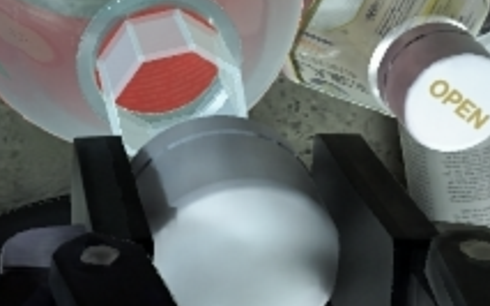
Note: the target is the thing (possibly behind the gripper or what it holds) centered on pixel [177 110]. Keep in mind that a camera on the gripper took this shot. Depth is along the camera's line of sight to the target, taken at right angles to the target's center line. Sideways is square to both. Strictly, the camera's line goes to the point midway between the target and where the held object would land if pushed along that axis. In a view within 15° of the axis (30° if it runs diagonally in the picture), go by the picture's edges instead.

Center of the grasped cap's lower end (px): [212, 198]
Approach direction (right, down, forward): [-0.04, -0.38, 0.92]
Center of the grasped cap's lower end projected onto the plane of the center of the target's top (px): [187, 136]
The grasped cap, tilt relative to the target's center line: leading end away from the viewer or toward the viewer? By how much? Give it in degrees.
Toward, 1°
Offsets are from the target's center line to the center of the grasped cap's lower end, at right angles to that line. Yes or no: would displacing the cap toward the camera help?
Yes
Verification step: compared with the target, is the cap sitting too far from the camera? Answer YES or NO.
YES
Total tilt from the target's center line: 1°
